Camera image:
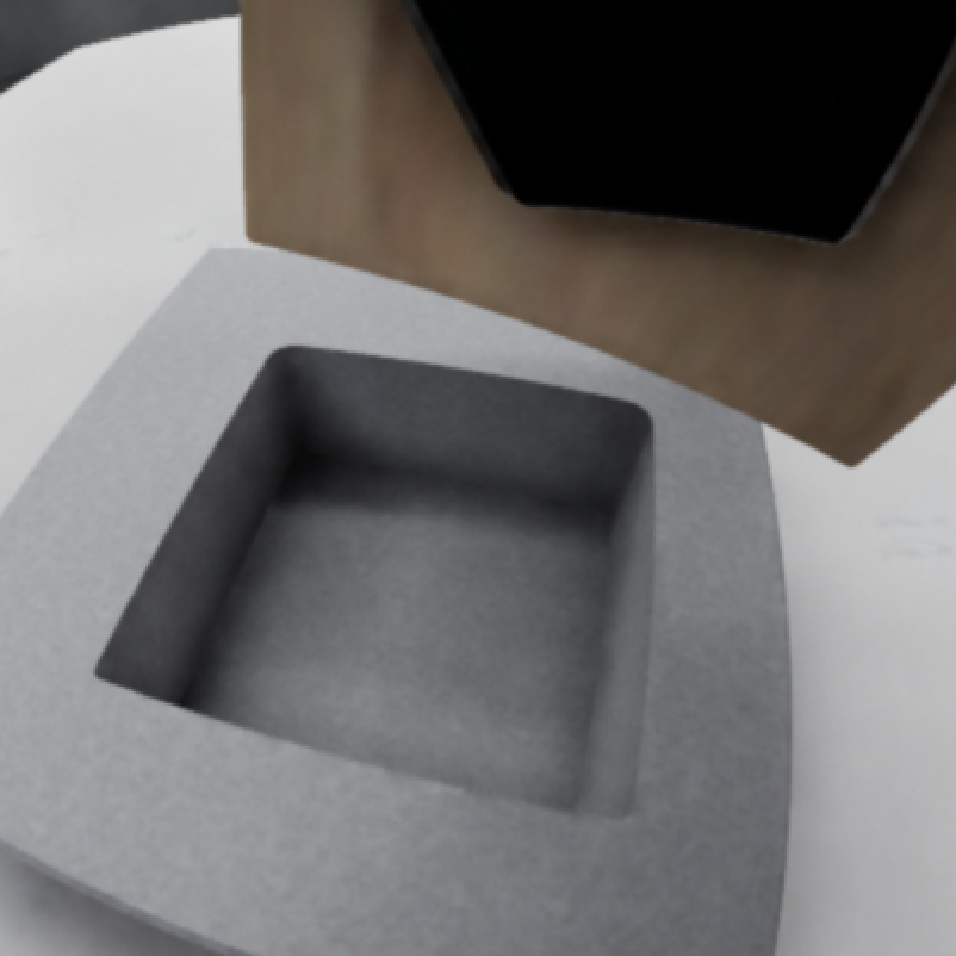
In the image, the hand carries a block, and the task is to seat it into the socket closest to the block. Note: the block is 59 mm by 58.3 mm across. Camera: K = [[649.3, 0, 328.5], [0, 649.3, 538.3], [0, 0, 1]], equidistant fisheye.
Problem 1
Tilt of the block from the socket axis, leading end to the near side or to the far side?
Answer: Far side
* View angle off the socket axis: 37°
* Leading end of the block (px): (597, 172)
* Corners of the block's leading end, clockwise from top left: (407, 23), (774, 160), (852, 475), (240, 245)

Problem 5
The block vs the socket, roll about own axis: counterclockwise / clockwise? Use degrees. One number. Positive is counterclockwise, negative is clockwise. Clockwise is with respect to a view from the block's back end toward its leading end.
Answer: -1
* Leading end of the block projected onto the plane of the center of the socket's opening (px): (556, 401)

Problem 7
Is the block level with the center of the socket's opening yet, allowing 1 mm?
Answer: No

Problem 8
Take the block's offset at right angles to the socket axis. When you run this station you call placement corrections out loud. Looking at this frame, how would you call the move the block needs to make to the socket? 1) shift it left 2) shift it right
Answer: 1

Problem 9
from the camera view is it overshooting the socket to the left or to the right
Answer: to the right
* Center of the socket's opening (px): (415, 522)
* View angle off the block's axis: 62°

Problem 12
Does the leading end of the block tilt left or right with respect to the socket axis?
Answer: Left

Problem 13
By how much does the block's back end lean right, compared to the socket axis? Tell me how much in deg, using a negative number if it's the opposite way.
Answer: 12

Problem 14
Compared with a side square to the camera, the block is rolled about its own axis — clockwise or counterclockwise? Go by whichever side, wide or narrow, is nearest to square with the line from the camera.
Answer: Counterclockwise

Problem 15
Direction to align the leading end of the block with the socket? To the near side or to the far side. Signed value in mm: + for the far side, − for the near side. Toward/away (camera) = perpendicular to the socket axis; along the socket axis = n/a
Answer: -25.8

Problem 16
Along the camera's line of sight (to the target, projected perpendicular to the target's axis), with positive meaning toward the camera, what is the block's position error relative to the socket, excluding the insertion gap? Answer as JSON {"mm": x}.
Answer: {"mm": -25.8}
